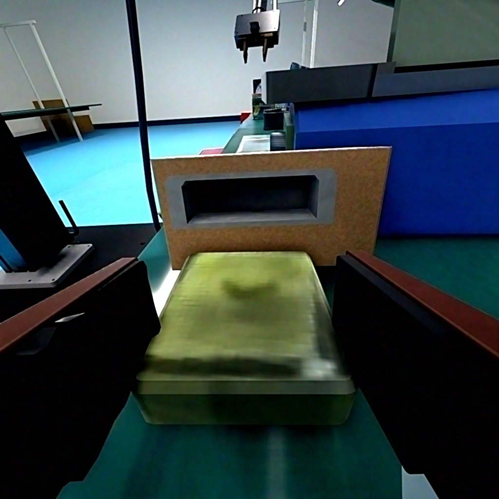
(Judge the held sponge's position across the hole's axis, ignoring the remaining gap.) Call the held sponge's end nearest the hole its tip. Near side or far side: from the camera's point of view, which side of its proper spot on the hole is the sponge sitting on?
Far side
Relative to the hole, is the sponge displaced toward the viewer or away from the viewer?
Away from the viewer
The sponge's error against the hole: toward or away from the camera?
Away
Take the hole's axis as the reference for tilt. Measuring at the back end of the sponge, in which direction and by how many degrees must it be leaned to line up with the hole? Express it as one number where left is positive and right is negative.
+2°
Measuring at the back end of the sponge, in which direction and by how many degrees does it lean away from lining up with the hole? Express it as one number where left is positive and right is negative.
-2°
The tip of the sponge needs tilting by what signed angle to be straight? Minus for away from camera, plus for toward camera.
-6°
